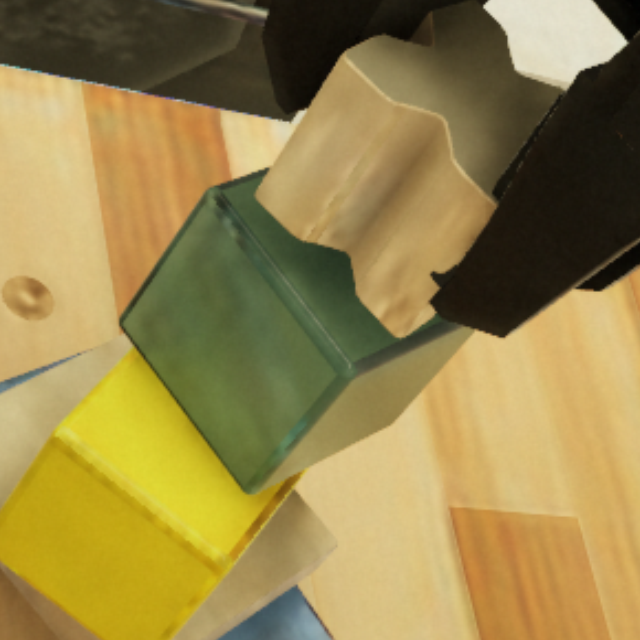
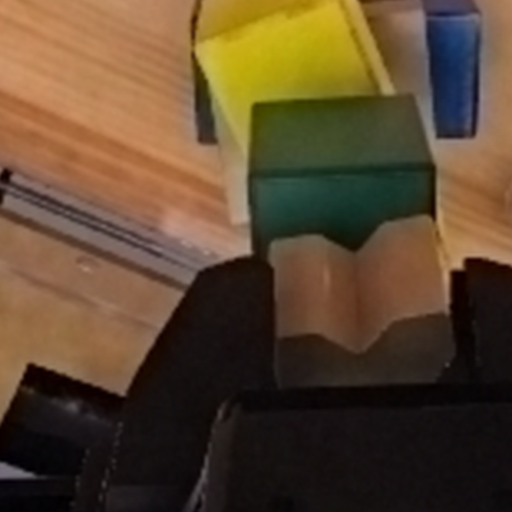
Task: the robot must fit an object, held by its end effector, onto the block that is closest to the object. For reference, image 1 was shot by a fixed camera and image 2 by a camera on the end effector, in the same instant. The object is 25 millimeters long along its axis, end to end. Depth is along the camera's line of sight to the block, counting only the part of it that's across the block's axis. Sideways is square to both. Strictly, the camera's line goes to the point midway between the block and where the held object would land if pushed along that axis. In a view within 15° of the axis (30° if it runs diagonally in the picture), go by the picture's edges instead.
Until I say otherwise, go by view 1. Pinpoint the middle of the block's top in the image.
[358, 246]

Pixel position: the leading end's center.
[385, 229]

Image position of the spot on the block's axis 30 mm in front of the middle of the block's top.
[478, 93]

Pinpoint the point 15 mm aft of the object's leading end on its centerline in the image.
[441, 149]

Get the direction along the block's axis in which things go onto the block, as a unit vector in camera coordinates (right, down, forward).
[-0.52, 0.53, 0.67]

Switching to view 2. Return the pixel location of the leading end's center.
[364, 295]

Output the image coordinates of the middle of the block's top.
[345, 252]

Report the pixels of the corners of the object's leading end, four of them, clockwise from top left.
[268, 239], [432, 212], [456, 348], [300, 373]

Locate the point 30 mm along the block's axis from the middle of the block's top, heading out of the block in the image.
[356, 367]

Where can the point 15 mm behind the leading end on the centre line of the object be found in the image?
[368, 355]

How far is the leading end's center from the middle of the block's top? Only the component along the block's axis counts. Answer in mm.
8 mm

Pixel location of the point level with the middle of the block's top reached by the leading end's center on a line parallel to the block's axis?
[360, 267]

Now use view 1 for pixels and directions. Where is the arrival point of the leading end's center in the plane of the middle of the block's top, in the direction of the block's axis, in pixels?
[354, 268]

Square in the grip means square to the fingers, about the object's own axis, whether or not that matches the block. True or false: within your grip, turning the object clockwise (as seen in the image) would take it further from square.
False

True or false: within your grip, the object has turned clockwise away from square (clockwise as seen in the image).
False

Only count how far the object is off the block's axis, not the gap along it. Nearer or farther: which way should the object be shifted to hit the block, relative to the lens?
Farther

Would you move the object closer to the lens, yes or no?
No

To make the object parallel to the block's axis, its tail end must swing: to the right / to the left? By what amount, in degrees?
2° right

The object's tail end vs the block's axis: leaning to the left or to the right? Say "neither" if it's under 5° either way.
neither

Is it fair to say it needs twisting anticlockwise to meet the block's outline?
No

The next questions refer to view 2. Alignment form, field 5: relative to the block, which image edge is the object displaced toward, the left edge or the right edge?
Right edge
